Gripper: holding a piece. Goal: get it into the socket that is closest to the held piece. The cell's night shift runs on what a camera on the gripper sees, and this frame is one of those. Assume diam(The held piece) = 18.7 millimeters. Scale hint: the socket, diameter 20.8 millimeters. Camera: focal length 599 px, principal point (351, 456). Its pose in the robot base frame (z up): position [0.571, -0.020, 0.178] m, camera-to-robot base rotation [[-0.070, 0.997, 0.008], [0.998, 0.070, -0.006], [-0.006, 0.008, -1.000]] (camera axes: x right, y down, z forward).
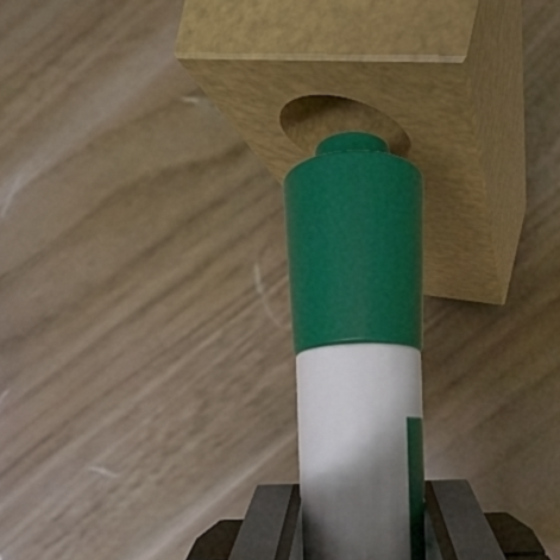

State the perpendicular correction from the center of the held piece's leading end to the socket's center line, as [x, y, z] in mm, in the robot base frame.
[-0.4, -2.9, -12.9]
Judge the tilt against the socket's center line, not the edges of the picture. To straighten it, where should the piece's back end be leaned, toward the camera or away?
It should be leaned away from the camera.
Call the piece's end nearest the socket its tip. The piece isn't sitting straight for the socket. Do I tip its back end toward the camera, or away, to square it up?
Away
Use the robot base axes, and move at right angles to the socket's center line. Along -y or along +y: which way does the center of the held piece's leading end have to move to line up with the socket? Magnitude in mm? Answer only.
2.9 mm -y
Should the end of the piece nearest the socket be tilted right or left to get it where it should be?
right
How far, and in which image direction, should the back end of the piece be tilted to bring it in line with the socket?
14° to the left
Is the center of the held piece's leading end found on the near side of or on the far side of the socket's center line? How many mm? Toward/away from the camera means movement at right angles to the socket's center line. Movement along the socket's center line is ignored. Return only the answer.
13.2 mm to the near side
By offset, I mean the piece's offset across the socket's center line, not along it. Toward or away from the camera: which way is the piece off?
Toward the camera
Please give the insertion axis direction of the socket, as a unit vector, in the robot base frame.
[-0.99, 0.15, 0.00]
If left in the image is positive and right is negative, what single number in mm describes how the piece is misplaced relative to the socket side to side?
-1.3 mm
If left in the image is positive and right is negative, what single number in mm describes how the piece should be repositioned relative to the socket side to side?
+1.3 mm
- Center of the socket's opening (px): (345, 137)
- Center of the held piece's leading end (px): (352, 150)
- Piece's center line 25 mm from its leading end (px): (357, 338)
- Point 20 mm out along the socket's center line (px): (318, 263)
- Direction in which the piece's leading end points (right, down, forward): [-0.03, -1.00, 0.00]
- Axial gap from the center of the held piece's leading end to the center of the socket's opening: 8.1 mm
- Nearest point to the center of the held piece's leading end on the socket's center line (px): (334, 188)
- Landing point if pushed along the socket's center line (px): (365, 90)
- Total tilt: 14°
